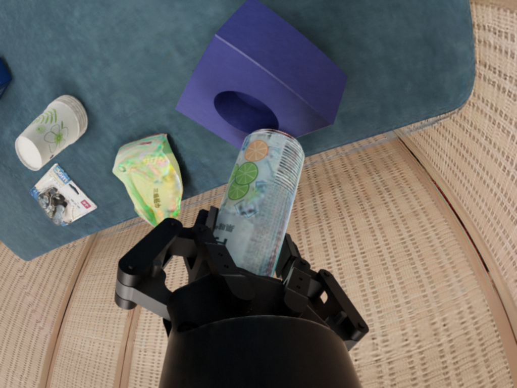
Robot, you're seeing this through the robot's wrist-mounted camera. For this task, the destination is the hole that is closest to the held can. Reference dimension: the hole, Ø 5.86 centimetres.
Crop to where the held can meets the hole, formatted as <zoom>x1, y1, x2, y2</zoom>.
<zoom>160, 40, 430, 310</zoom>
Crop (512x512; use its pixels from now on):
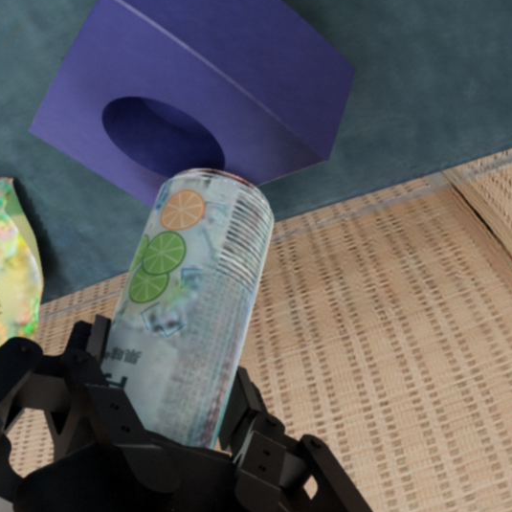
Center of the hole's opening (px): (161, 142)
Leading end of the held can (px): (218, 200)
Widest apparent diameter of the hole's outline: 134 px
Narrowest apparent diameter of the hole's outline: 67 px
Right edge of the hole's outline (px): (222, 172)
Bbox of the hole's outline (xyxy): [102, 96, 224, 182]
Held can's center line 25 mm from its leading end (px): (204, 245)
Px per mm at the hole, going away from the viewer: 1.1
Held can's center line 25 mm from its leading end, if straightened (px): (198, 245)
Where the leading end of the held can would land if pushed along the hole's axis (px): (221, 193)
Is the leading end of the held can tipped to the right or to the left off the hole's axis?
Left
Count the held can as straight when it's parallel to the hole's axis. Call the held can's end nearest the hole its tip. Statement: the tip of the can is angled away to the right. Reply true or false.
false
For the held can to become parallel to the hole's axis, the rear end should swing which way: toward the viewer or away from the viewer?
Away
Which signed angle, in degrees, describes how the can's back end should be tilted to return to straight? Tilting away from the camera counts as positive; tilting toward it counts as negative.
+6°
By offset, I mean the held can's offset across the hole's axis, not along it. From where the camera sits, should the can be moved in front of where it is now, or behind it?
in front
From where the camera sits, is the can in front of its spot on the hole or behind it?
behind
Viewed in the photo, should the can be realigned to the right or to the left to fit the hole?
Left
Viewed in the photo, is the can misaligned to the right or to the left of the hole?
Right
